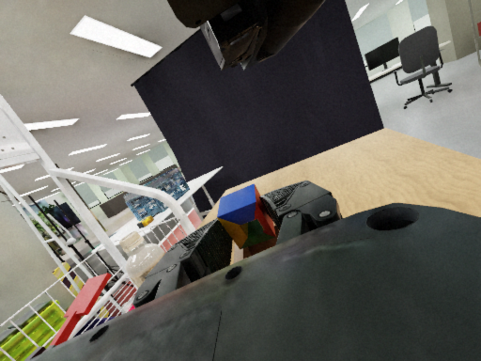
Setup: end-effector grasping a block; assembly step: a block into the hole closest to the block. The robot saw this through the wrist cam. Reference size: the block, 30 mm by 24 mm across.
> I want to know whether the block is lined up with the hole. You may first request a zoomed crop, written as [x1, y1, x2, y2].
[200, 180, 300, 280]
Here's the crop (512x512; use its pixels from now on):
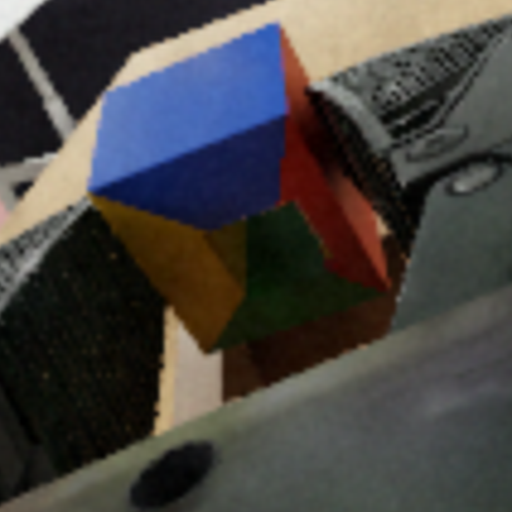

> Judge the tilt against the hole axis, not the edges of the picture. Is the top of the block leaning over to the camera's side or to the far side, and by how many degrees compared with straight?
To the camera's side, 12 degrees.

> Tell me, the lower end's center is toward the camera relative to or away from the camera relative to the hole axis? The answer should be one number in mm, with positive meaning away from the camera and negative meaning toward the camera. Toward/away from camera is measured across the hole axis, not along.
4.6

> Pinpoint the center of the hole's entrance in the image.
(313, 311)

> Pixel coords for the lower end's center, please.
(291, 268)

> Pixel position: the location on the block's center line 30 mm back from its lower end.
(205, 131)

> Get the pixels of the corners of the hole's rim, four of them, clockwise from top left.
(220, 305), (395, 230), (425, 319), (220, 404)

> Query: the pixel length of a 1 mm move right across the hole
6.5

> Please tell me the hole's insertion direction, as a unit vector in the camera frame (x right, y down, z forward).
[0.45, 0.86, 0.23]

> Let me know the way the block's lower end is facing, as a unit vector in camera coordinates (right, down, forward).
[0.45, 0.78, 0.44]

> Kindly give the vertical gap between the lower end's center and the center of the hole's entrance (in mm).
5.8 mm

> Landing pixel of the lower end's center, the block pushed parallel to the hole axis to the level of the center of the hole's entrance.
(306, 297)
